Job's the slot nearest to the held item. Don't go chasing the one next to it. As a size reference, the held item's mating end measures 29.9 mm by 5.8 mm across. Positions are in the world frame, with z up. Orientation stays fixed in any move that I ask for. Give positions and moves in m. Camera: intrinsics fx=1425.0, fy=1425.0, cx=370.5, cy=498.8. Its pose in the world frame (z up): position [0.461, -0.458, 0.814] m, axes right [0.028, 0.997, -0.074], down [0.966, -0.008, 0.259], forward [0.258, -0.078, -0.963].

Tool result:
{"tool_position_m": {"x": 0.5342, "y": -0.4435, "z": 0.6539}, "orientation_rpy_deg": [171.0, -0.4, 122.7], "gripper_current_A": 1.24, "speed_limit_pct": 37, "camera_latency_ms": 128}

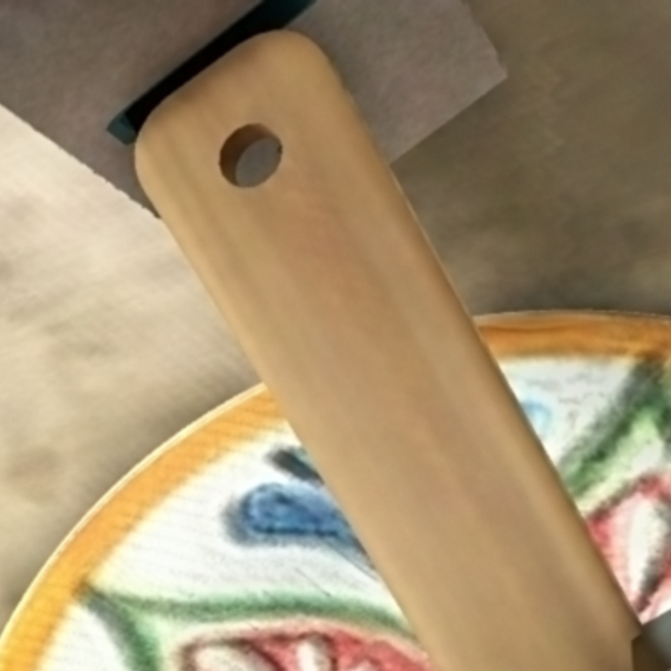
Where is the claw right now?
{"x": 0.5342, "y": -0.4435, "z": 0.6539}
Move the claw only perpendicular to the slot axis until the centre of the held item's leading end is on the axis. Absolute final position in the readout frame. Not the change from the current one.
{"x": 0.5333, "y": -0.4418, "z": 0.6536}
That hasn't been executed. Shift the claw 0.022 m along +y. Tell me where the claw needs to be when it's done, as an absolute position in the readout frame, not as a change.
{"x": 0.5342, "y": -0.4215, "z": 0.6539}
